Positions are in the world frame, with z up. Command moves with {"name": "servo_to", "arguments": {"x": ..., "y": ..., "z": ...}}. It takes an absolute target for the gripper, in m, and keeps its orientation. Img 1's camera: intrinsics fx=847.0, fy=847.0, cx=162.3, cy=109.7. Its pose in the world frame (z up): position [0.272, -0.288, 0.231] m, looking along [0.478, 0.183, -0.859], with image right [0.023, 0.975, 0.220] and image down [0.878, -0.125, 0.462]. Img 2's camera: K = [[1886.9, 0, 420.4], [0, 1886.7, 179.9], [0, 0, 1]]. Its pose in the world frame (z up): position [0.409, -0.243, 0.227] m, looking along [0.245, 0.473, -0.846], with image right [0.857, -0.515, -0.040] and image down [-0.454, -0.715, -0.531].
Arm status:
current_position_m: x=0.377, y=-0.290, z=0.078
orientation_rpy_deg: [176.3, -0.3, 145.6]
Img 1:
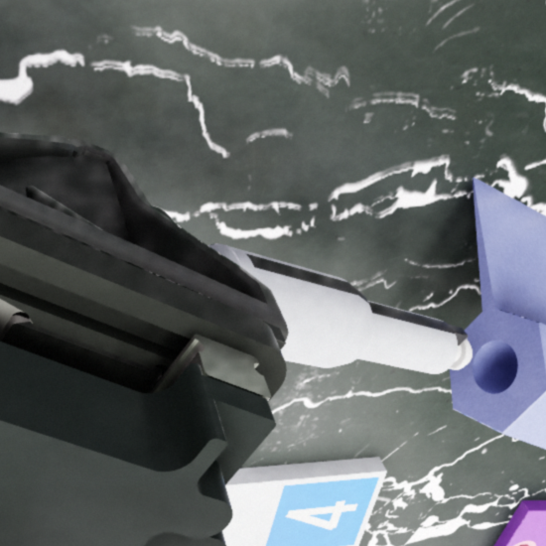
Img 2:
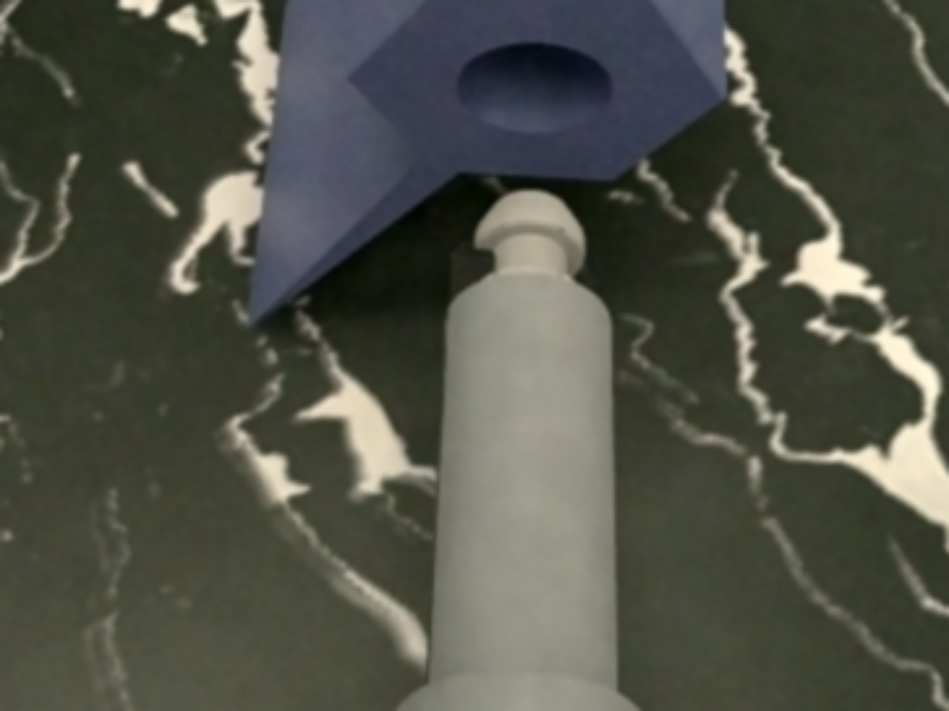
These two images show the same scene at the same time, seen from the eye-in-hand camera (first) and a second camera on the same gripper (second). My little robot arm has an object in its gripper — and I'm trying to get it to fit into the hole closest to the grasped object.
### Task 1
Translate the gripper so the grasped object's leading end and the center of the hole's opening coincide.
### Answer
{"name": "servo_to", "arguments": {"x": 0.386, "y": -0.277, "z": 0.078}}
